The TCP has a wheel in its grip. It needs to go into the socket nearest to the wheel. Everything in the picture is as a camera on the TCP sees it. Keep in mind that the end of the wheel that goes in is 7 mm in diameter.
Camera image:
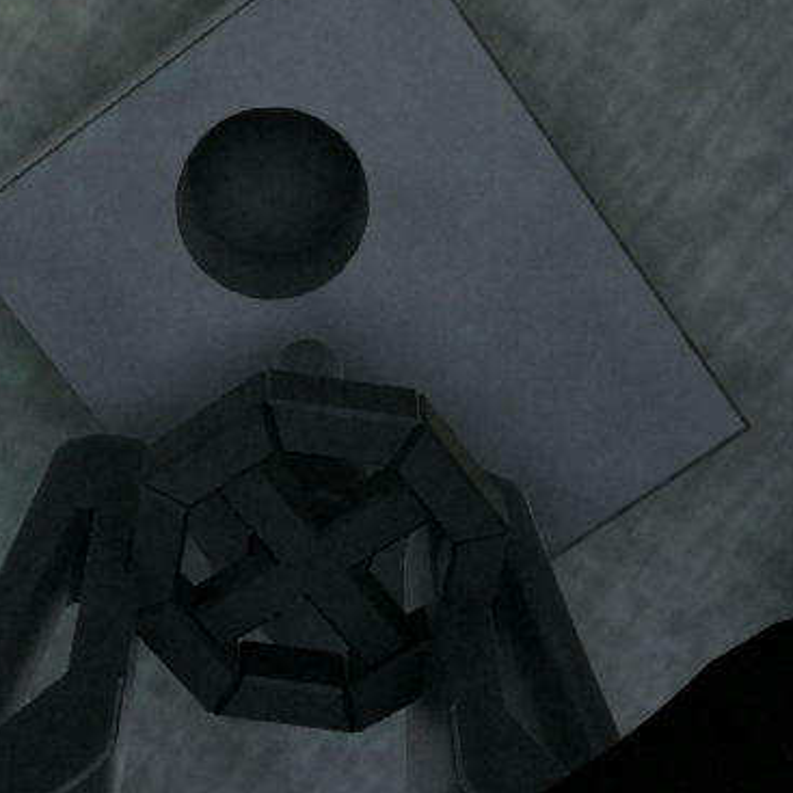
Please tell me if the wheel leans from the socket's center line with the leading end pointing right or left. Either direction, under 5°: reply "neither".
neither

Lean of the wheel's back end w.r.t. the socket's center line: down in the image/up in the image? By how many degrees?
down, 12°

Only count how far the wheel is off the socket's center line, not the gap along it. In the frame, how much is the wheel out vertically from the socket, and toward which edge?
9.5 mm, toward the bottom edge

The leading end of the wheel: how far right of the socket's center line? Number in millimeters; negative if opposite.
2.5

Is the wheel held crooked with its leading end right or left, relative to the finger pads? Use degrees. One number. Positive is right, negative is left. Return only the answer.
0
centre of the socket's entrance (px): (272, 204)
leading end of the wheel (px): (308, 355)
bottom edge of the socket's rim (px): (271, 300)
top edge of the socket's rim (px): (272, 106)
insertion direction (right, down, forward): [0.03, -0.28, 0.96]
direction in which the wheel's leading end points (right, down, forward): [0.03, -0.47, 0.88]
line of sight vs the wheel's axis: 25°

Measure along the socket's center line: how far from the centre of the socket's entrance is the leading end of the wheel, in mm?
Unclear when looking along the axis: probably 0 to 9 mm. A side view would settle it.
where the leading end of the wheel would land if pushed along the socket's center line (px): (307, 345)
